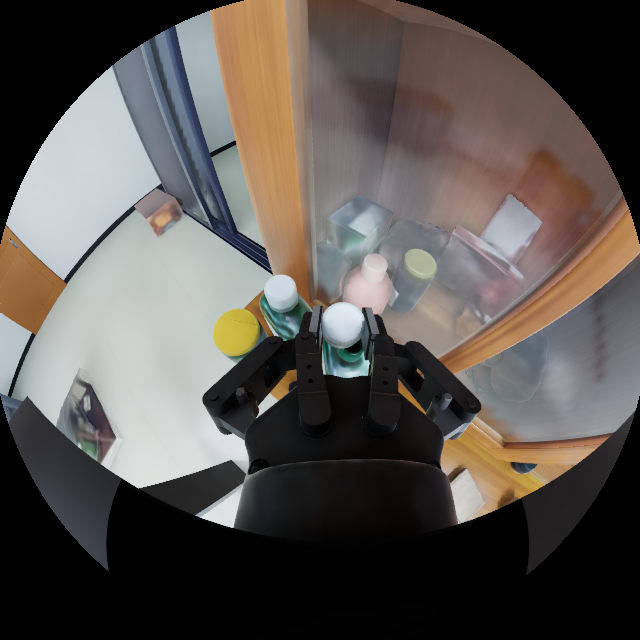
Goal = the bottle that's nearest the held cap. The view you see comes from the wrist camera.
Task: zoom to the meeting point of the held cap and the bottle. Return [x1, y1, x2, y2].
[280, 290, 380, 390]
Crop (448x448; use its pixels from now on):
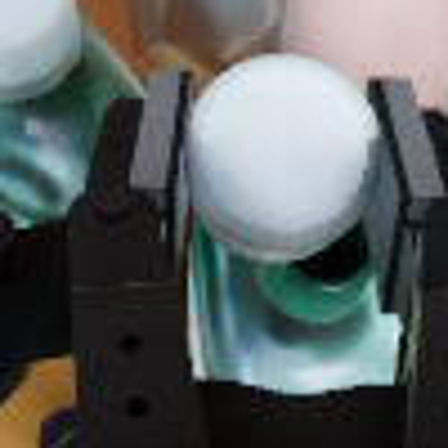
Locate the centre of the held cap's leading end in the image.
x=274, y=173
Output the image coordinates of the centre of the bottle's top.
x=327, y=234
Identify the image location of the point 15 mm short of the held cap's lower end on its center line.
x=281, y=158
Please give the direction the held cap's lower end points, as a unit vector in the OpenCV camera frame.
[0.03, 0.19, 0.98]
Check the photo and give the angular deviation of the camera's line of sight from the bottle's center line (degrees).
20
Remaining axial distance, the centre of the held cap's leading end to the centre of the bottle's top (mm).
16.5 mm
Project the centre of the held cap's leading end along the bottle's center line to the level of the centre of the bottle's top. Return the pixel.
x=268, y=207
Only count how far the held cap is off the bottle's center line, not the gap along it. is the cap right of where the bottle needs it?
no
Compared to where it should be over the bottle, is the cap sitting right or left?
left
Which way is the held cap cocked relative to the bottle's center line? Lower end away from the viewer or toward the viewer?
Away
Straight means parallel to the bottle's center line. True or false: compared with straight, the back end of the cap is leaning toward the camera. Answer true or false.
true
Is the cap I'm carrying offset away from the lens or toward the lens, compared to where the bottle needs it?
It's offset away from the lens.
